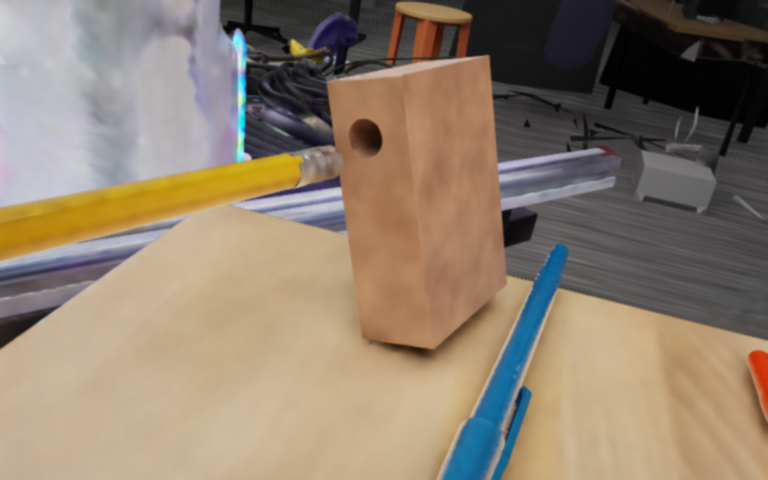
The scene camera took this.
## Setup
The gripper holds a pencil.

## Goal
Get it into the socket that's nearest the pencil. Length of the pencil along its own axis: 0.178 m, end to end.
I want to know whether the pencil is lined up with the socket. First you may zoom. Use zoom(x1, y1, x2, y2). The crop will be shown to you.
zoom(230, 70, 410, 250)
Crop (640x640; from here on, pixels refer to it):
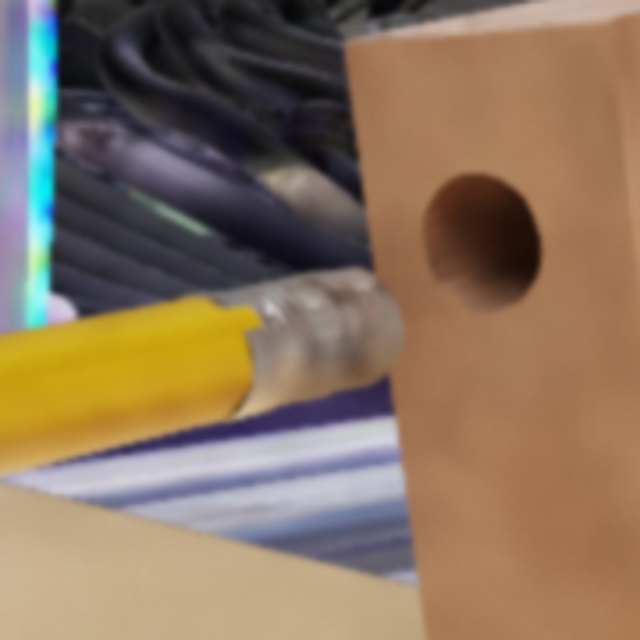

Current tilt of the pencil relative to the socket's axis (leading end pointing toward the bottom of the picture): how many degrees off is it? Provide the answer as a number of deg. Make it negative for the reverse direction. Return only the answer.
4

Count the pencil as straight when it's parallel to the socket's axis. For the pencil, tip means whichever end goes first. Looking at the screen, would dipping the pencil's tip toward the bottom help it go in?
No

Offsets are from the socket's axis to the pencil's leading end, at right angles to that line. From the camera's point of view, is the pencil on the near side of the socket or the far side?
The far side.

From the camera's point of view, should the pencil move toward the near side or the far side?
Toward the near side.

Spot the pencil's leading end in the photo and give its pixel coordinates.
(354, 327)

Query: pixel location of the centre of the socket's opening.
(480, 243)

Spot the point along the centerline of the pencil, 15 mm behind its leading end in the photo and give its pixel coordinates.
(205, 360)

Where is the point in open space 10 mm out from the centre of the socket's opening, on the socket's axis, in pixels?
(395, 271)

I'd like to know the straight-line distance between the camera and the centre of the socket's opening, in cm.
17.5 cm

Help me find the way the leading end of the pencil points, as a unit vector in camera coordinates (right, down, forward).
[0.54, -0.22, 0.82]

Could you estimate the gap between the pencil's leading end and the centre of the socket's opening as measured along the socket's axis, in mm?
10 mm

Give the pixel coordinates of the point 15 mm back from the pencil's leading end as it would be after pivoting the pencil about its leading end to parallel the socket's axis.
(209, 379)

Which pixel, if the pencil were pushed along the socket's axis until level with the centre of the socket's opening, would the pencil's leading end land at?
(439, 296)

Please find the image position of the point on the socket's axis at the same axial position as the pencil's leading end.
(395, 271)

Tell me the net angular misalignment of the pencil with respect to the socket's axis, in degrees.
4°
